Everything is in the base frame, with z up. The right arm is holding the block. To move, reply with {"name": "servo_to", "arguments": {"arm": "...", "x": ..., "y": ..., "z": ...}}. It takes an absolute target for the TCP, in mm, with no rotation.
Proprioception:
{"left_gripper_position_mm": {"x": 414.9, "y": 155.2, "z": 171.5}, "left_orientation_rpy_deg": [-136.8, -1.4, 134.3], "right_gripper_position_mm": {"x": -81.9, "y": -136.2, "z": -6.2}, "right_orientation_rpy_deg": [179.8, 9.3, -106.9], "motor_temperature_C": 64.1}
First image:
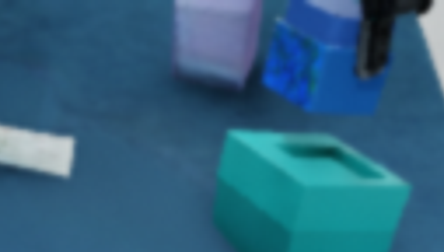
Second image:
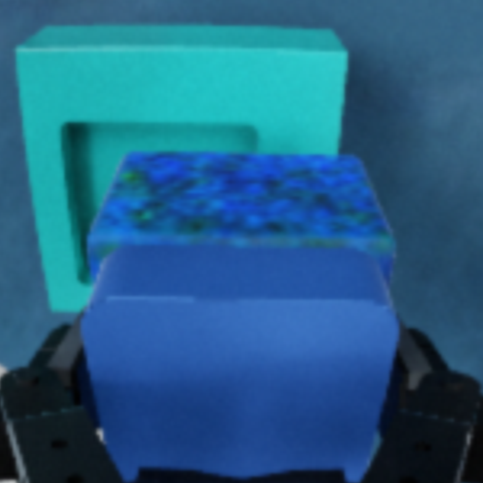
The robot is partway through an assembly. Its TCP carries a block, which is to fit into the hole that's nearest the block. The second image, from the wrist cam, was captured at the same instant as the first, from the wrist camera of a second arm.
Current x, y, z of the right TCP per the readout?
{"x": -81.9, "y": -136.2, "z": -6.2}
